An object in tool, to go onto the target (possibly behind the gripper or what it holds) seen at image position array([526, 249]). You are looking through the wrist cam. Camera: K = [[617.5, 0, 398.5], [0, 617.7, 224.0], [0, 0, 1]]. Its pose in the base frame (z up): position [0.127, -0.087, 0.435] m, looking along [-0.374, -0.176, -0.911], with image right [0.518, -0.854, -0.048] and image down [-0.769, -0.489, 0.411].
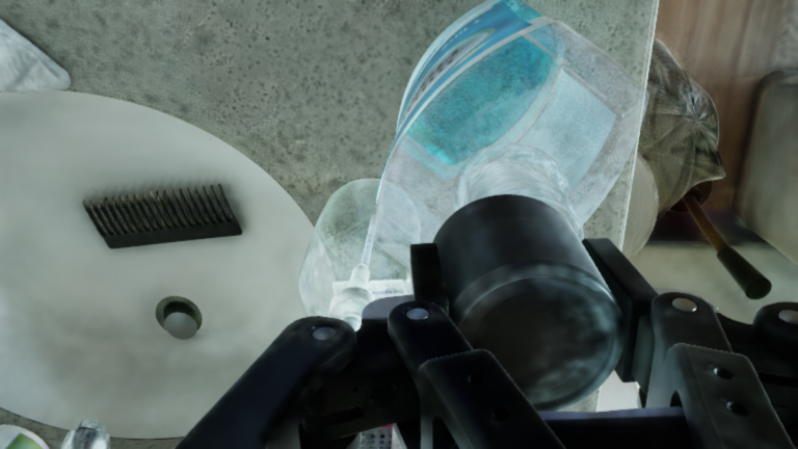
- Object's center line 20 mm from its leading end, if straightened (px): [512, 298]
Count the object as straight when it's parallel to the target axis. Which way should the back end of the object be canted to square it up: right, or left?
It should be canted left.
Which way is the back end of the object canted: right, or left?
It's canted right.
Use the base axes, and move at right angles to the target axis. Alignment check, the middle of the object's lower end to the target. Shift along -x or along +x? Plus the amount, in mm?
1.8 mm +x
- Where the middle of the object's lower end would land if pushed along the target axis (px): [498, 239]
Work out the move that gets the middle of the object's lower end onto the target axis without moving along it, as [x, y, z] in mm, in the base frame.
[1.8, -9.2, 0.0]
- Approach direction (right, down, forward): [0.05, -0.41, 0.91]
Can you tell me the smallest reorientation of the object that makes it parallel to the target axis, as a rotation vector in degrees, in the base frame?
[-2, -3, 0]
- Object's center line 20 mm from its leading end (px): [517, 296]
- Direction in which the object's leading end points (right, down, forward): [-0.01, -0.38, 0.92]
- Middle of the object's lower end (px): [503, 262]
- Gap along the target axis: 14.6 mm
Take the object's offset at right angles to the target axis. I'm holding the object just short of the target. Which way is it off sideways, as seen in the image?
Left.
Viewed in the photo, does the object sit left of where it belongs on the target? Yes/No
Yes
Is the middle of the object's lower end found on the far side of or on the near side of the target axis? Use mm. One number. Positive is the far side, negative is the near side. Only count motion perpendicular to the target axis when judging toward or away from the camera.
-5.7
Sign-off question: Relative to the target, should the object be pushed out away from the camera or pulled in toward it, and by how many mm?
Out away from the camera, 5.7 mm
